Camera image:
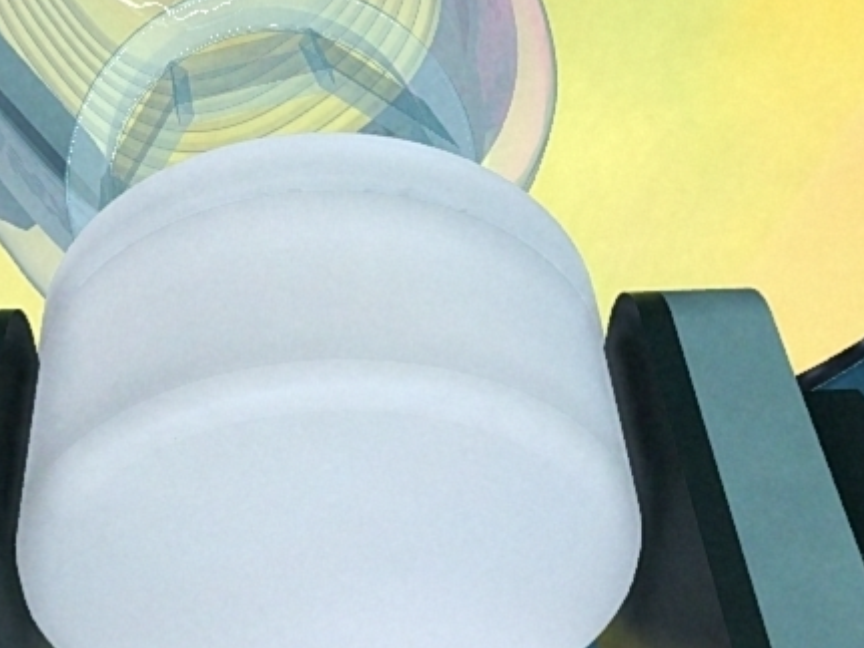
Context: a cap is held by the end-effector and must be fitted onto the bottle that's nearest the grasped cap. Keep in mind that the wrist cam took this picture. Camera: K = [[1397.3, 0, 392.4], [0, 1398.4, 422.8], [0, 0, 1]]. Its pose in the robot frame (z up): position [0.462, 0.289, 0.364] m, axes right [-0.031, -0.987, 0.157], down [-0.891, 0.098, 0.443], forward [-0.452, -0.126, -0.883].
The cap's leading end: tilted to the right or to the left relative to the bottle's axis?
Right
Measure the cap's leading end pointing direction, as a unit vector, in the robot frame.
[0.39, -0.09, -0.92]
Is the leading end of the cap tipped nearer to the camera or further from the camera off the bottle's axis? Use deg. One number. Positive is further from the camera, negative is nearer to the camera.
-21.4
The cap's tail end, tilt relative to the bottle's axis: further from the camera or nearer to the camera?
Further
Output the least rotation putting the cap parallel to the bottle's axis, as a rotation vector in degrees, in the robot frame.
[5, 23, 0]
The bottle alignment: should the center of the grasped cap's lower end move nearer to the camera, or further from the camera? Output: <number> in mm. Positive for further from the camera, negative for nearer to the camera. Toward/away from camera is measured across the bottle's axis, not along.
0
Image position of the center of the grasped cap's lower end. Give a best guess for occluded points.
[323, 351]
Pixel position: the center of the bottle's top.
[298, 264]
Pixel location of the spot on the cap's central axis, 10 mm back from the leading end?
[329, 486]
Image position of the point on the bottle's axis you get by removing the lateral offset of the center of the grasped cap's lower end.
[322, 351]
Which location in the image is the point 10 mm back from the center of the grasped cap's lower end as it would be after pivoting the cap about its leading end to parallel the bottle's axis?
[344, 427]
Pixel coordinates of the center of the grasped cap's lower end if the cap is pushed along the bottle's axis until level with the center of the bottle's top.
[298, 264]
